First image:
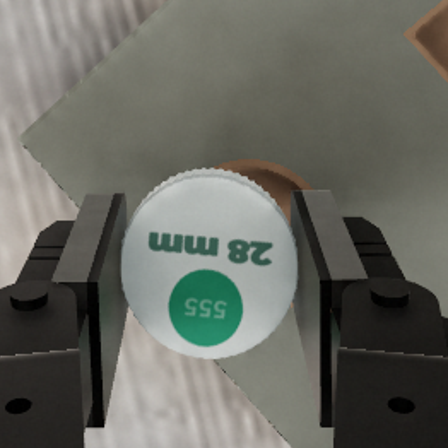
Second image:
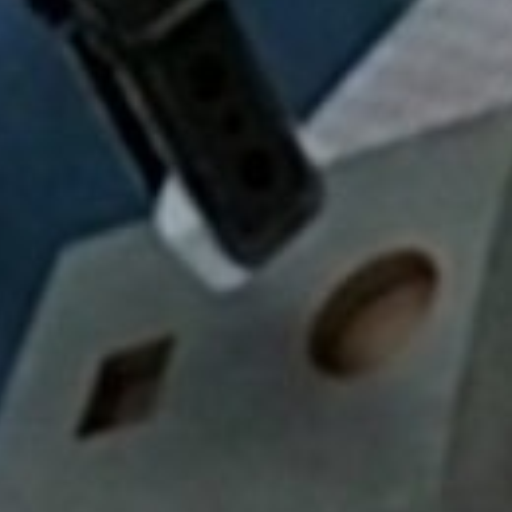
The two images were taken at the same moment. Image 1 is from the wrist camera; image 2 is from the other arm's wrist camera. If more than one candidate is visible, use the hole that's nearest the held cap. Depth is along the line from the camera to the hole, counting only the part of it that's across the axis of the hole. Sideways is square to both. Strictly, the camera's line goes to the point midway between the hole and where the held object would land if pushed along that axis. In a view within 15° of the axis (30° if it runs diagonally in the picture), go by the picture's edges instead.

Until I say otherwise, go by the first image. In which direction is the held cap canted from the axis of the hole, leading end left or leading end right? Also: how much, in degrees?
3° left

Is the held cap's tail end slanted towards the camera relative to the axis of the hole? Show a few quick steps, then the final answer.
If it were straight, the held cap would be seen about 22° from end-on
It's seen about 7° from end-on
Its tail end leans 22 - 7 = 15° towards the camera, so its leading end points away from the camera
Answer: yes

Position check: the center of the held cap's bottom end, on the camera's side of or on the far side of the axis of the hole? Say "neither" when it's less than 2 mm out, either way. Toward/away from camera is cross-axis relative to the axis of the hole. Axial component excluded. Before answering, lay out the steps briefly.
The first image: leading end at [209, 253], hole at [251, 238]
The second image: leading end at [259, 210], hole at [372, 311]
Let g be the gap along the axis, d the offset away from the first image's camera, and s the offset to the right in the first image
s ≈ -7.5 mm
In the first image it looks 4.1 mm out along the axis: 0.36 g + 0.93 d + 0.05 s = 4.1
In the second image it looks 24.2 mm out along the axis: 0.87 g - 0.01 d + 0.49 s = 24.2
Solving: g = 32.0 mm, d = -7.6 mm
Answer: camera's side
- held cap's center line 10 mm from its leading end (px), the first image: [209, 261]
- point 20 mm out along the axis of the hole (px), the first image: [245, 275]
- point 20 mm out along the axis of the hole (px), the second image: [314, 223]
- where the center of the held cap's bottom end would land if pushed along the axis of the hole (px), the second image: [354, 354]
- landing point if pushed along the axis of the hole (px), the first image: [224, 198]
